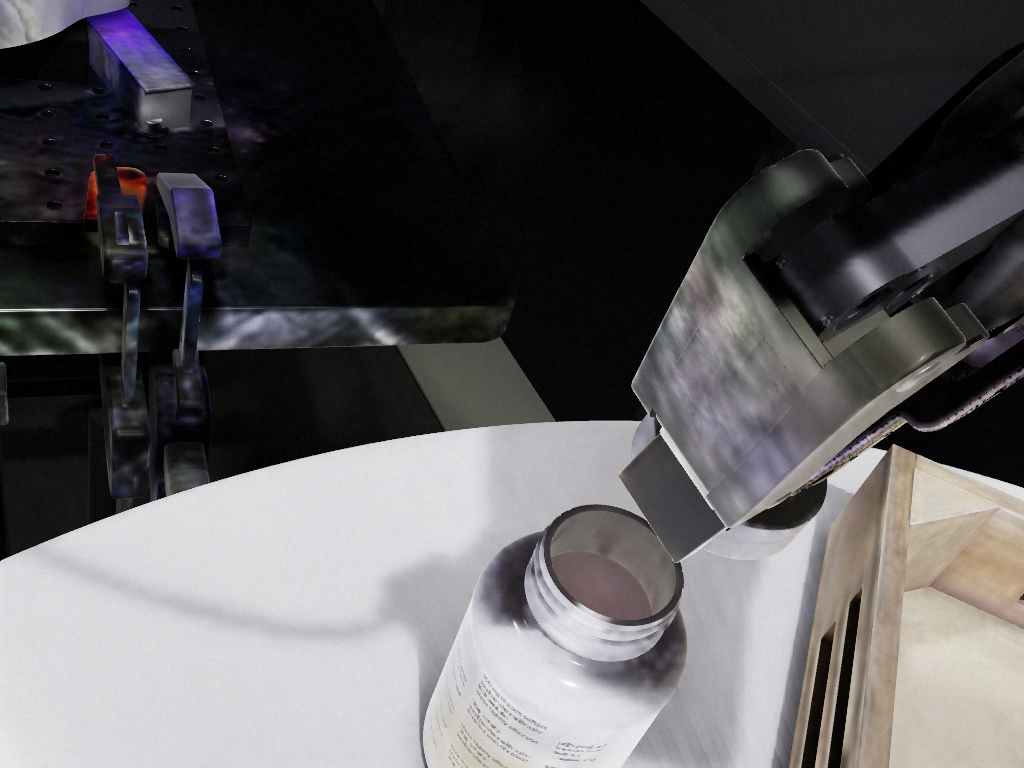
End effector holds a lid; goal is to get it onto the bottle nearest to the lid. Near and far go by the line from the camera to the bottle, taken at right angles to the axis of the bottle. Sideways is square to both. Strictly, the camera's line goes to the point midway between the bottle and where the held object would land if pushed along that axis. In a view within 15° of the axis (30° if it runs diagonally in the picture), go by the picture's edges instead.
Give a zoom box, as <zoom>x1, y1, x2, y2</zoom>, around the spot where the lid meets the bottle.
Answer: <zoom>470, 230, 960, 720</zoom>
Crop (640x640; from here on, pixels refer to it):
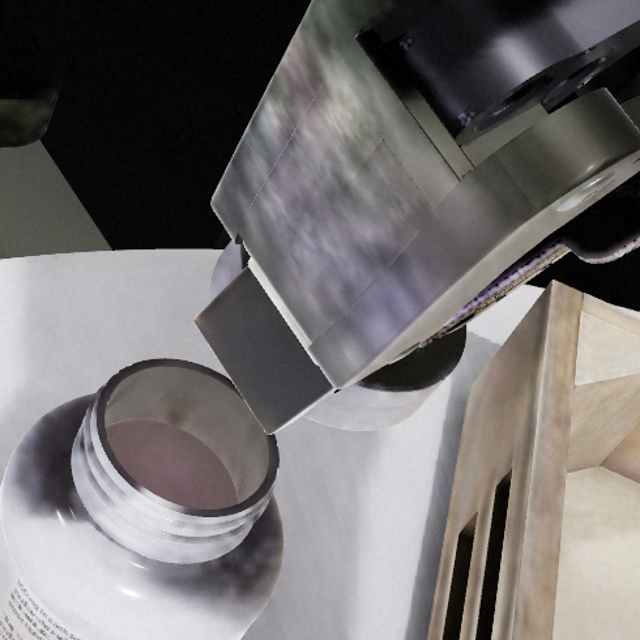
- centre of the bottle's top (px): (188, 434)
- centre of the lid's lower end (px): (323, 323)
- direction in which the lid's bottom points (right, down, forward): [-0.32, 0.62, 0.72]
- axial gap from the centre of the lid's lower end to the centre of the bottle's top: 36 mm
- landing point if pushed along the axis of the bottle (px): (246, 451)

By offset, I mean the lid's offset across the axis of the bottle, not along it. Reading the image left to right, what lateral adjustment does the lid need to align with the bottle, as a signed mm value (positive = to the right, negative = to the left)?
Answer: -10 mm

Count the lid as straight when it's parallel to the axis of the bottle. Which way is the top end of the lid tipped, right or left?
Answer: It's tipped right.

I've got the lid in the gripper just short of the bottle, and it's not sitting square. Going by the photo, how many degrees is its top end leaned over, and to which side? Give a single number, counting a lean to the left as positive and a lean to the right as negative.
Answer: -6°

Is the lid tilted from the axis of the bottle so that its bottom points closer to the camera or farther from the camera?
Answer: farther
